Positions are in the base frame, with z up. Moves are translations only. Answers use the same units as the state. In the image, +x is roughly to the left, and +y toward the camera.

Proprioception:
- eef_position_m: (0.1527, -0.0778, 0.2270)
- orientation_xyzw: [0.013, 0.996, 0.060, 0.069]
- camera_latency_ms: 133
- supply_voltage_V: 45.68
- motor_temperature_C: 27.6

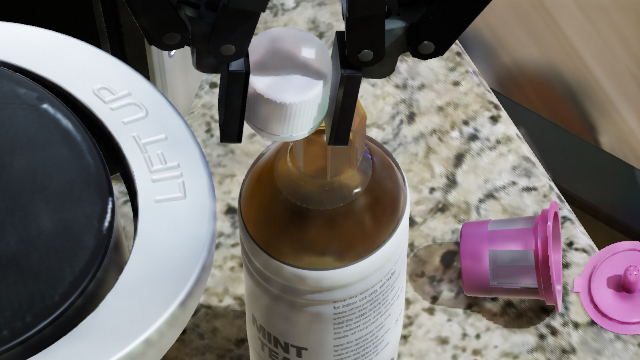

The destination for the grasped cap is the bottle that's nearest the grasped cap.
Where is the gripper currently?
(0.1527, -0.0778, 0.2270)

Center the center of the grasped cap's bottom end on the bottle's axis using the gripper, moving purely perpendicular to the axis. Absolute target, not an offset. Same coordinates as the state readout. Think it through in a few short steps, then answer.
Now at (0.1527, -0.0778, 0.2270)
Move by (-0.0160, -0.0012, 0.0000)
x: 0.1527 - 0.0160 = 0.1367
y: -0.0778 - 0.0012 = -0.0790
z: 0.2270 + 0.0000 = 0.2270
Final answer: (0.1367, -0.0790, 0.2270)
